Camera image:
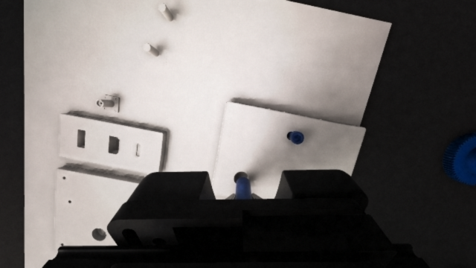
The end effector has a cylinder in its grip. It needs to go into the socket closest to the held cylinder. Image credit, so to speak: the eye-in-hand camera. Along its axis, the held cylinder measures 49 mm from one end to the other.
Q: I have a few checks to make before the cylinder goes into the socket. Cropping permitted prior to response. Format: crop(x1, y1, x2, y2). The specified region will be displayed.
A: crop(180, 140, 280, 240)
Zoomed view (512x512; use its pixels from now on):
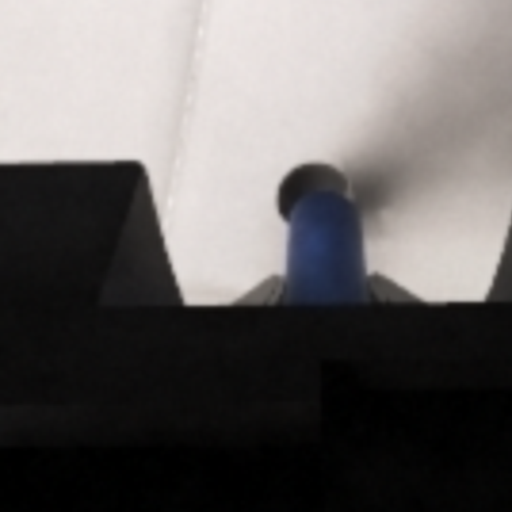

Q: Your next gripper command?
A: Shift the cylinder 2.1 mm to the left and 4.1 mm toward the viewer. Then guide it straight in.
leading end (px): [325, 223]
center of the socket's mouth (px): [314, 199]
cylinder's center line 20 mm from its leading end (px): [326, 271]
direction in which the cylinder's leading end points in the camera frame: [0.02, -0.17, 0.99]
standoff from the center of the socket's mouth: 3.4 mm
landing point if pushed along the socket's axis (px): [324, 216]
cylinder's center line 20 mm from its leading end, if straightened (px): [327, 270]
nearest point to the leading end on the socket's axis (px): [315, 206]
